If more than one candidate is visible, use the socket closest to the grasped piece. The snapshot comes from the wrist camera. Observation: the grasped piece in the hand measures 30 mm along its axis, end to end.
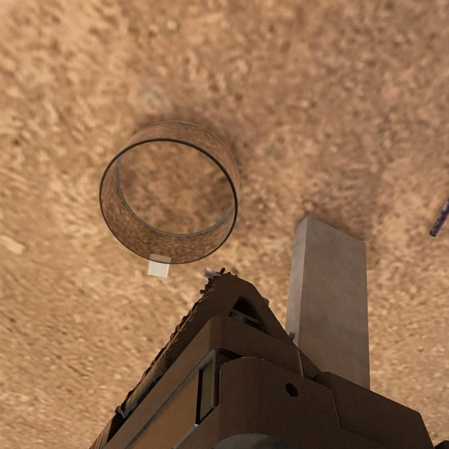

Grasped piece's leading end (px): (266, 304)
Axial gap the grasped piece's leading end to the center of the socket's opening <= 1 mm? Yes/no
No
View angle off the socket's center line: 62°
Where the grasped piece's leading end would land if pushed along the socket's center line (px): (296, 317)
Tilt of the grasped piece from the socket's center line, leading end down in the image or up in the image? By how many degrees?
Down, 5°
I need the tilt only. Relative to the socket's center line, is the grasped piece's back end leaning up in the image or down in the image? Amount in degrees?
Up, 5°
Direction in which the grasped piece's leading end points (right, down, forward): [0.85, 0.48, 0.23]
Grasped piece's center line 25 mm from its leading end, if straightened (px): (212, 282)
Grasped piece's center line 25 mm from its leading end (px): (214, 277)
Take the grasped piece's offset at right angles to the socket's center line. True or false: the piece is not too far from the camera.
False
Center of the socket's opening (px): (291, 336)
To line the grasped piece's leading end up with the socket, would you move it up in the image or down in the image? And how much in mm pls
Down, 8.3 mm
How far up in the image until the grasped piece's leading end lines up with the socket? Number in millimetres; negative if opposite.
-8.3
